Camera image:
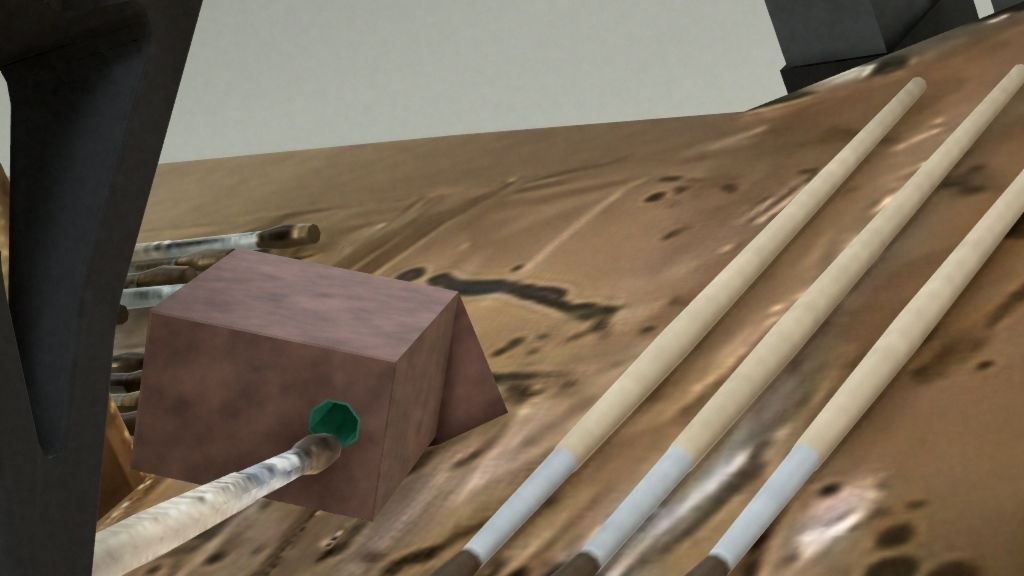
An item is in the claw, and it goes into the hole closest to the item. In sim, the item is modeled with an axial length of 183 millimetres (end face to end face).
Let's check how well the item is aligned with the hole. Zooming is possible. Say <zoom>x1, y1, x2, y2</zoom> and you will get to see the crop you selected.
<zoom>240, 350, 440, 550</zoom>
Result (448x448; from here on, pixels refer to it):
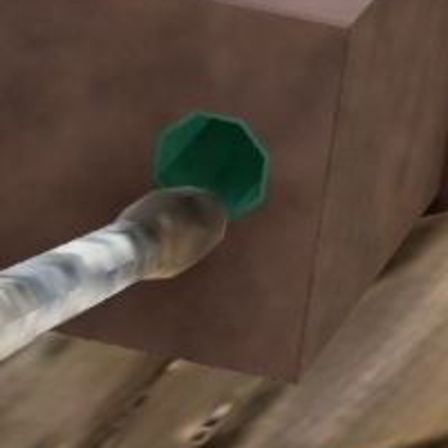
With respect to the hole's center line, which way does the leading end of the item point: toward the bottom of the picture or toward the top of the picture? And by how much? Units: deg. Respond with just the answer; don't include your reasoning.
9° down
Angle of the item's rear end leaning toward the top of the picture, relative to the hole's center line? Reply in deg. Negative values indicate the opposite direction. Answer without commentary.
9
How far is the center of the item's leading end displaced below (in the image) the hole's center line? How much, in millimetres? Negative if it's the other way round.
1
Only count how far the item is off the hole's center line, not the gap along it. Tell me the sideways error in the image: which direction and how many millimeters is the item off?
Right, 1 mm
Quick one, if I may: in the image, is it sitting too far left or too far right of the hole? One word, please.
right
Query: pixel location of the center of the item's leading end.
(195, 218)
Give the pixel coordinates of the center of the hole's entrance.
(211, 167)
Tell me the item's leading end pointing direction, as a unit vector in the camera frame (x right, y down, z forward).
[0.17, -0.06, 0.98]
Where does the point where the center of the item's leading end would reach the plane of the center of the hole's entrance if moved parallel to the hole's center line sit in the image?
(233, 175)
